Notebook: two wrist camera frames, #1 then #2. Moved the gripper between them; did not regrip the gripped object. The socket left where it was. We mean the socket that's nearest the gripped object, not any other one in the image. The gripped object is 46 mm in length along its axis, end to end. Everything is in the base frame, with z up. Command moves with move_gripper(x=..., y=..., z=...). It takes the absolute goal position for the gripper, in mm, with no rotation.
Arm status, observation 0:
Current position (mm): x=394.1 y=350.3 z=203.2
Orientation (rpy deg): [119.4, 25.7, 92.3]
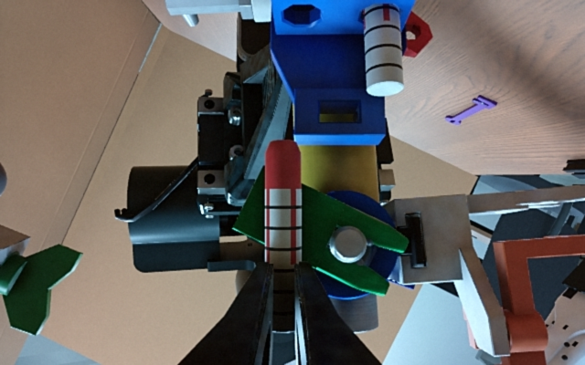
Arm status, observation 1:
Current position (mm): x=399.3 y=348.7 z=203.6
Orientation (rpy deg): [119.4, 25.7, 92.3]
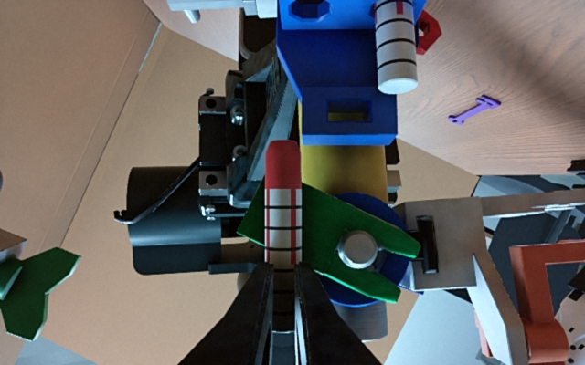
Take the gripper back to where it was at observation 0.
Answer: move_gripper(x=394.1, y=350.3, z=203.2)

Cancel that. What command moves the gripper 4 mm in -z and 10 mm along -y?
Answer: move_gripper(x=399.3, y=338.7, z=199.6)
